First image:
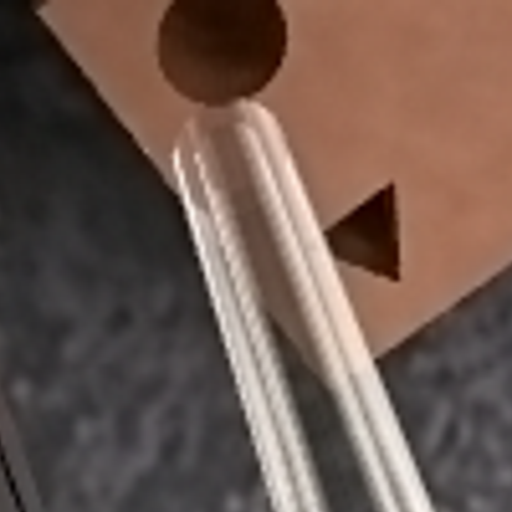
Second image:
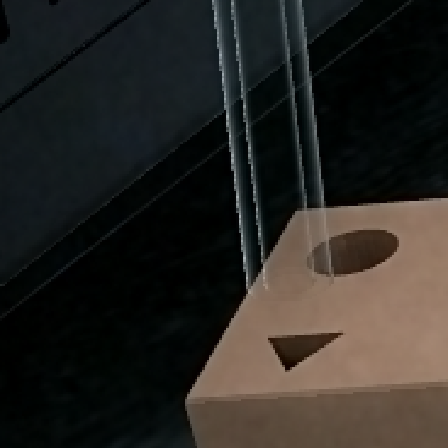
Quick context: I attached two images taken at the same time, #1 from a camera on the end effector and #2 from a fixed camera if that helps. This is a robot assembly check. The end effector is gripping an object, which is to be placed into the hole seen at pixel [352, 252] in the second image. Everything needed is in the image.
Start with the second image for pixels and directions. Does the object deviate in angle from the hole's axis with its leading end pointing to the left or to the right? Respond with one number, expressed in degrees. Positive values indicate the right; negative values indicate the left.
-7
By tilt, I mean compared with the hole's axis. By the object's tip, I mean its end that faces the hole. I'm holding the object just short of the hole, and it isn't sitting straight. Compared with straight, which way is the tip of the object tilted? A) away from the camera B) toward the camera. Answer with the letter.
B
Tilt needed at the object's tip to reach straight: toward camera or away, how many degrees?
Away, 2°
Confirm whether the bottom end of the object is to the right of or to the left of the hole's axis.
Left
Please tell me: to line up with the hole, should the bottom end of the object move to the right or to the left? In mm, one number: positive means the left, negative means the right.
-8
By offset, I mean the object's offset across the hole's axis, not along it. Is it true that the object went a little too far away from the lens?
No
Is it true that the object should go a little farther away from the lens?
Yes
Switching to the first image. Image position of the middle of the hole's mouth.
[221, 41]
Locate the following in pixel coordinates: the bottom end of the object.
[230, 157]
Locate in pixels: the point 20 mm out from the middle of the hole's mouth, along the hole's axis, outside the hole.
[235, 134]
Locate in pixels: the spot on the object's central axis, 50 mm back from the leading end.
[292, 336]
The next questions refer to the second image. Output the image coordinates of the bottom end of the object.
[290, 284]
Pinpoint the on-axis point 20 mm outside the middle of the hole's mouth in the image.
[314, 102]
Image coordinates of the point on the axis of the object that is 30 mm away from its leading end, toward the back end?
[262, 46]
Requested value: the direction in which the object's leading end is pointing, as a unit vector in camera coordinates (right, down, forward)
[0.10, 0.92, 0.39]
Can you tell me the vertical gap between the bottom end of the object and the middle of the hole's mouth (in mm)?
1 mm
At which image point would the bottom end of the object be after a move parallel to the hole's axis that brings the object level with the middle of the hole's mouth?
[291, 290]
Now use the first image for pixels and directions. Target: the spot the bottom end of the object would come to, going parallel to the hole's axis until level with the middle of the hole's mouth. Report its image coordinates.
[229, 153]
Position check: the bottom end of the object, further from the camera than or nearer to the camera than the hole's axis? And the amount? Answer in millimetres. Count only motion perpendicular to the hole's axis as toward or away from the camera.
Further, 10 mm
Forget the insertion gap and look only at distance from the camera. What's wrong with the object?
Too far from the camera.
